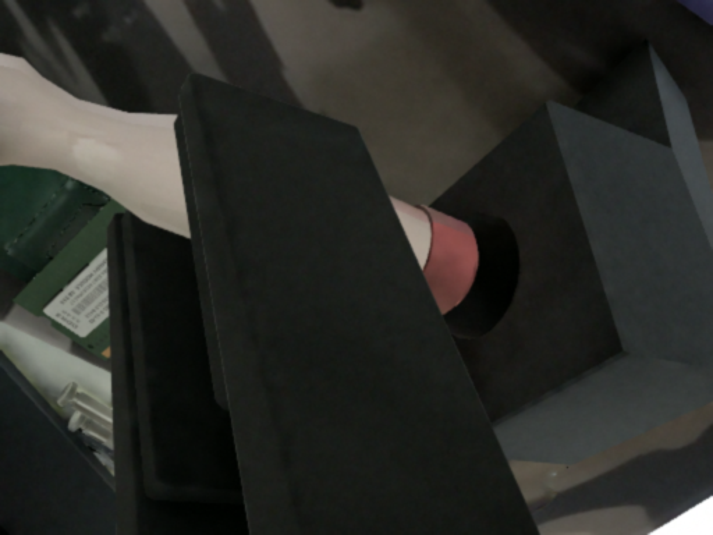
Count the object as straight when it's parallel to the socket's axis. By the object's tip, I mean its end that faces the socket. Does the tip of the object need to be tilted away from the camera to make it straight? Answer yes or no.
yes

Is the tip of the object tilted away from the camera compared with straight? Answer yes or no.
no

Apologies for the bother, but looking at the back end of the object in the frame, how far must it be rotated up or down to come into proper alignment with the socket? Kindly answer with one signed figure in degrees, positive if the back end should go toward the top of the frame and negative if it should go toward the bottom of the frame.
-6°
